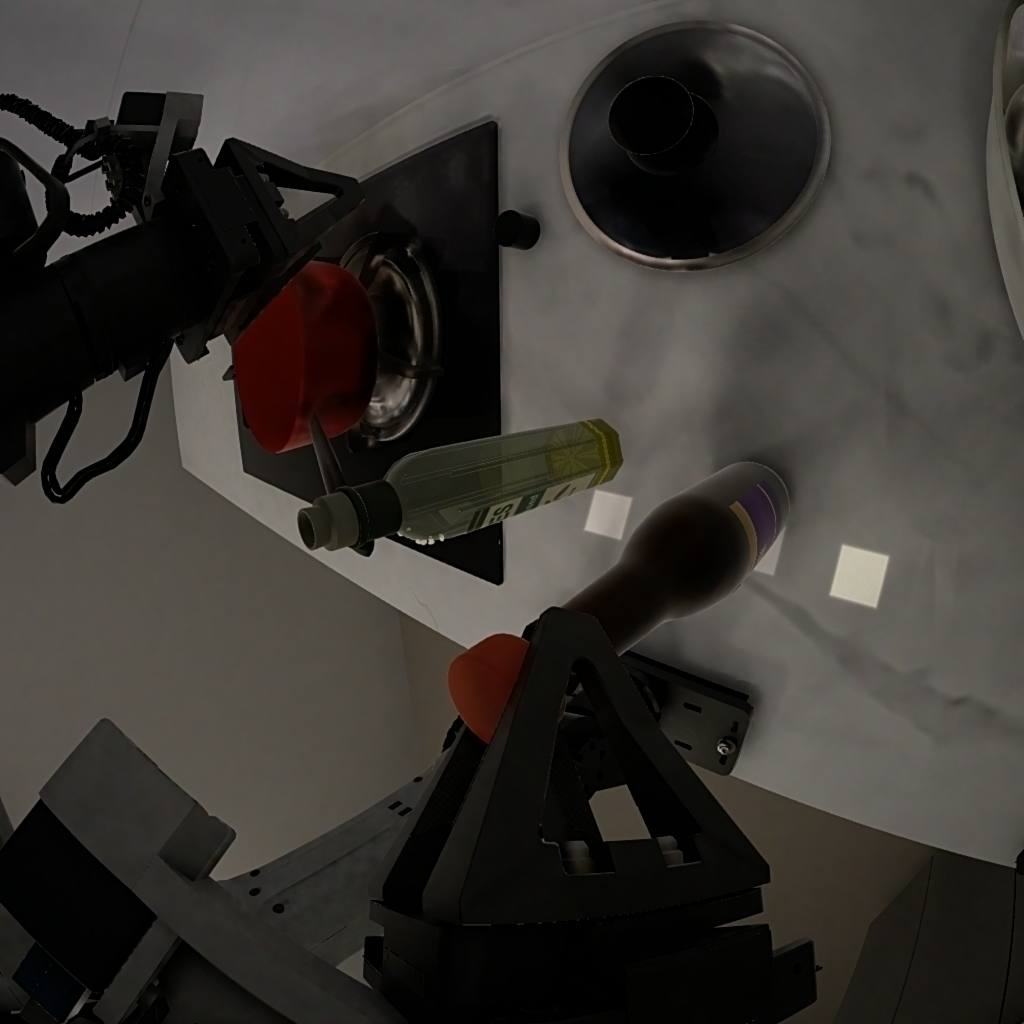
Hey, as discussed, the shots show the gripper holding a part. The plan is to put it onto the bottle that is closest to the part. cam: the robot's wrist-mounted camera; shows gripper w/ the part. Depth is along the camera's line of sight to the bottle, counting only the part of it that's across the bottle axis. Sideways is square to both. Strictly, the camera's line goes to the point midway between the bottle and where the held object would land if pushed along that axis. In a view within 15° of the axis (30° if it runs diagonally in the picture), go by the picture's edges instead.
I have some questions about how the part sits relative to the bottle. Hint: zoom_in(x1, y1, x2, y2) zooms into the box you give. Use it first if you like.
zoom_in(460, 550, 670, 760)
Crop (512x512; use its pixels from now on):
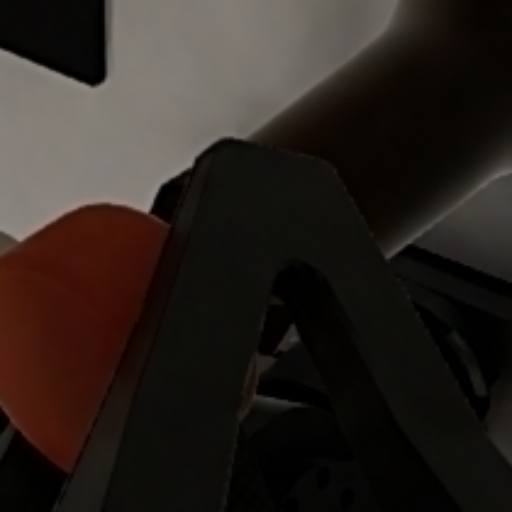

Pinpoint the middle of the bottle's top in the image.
(215, 270)

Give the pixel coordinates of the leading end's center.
(152, 318)

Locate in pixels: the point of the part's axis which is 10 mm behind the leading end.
(90, 364)

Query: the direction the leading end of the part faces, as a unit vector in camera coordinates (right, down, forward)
[0.66, -0.28, 0.70]

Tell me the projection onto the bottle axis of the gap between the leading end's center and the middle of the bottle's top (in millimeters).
17 mm

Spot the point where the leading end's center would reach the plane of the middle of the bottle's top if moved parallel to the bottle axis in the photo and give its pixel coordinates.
(246, 250)

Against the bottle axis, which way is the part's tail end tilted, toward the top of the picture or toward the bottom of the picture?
down

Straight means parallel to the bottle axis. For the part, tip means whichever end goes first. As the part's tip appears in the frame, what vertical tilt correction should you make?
Tip tilted down

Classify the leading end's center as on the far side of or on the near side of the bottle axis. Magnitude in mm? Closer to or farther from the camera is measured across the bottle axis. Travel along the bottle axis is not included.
near side, 7 mm

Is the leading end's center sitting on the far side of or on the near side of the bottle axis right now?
near side
